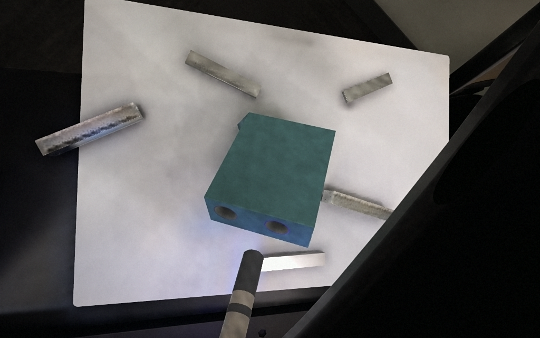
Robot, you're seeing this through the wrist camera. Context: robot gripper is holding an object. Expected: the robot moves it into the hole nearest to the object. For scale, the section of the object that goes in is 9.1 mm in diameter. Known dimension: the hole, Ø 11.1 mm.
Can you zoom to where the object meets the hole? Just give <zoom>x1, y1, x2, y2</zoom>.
<zoom>180, 180, 330, 330</zoom>
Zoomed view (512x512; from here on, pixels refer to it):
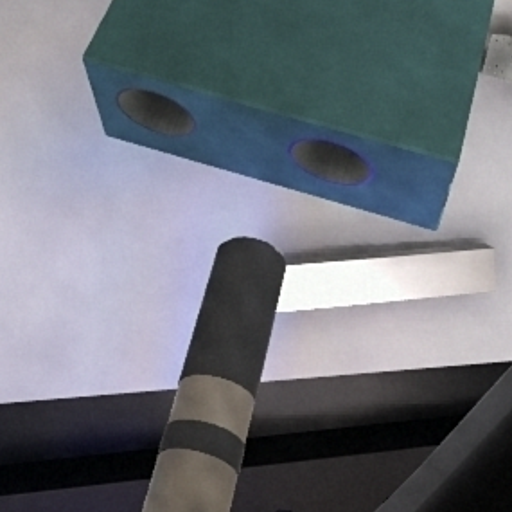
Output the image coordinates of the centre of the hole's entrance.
[330, 162]
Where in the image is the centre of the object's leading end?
[252, 254]
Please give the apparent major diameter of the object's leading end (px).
71 px
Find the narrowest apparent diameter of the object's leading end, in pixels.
37 px
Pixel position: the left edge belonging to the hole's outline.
[291, 148]
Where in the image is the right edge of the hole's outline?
[370, 175]
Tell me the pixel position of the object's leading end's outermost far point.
[248, 272]
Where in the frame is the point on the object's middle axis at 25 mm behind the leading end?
[200, 456]
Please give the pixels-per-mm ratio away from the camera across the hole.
3.3
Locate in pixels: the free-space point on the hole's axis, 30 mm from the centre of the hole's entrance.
[260, 387]
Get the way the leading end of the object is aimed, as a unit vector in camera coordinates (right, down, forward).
[0.19, -0.65, 0.73]
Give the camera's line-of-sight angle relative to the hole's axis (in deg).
64°
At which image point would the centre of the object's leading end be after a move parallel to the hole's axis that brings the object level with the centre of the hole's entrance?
[287, 154]
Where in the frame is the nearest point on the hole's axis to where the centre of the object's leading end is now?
[298, 264]
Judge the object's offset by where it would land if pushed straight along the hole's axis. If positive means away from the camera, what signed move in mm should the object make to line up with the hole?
-2.1 mm
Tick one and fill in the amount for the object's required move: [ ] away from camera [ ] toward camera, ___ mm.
Toward camera, 2.1 mm
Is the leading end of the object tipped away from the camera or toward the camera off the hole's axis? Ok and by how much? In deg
Away, 10°
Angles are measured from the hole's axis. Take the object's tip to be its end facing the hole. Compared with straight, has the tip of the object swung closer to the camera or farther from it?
farther
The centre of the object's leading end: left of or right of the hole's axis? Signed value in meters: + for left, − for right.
0.0060
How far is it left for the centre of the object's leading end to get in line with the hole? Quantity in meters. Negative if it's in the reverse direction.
-0.0060
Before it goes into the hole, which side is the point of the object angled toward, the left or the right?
It's angled toward the left.
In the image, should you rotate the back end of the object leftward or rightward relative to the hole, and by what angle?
Leftward, 4°
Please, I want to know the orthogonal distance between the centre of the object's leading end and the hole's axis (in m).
0.0063 m
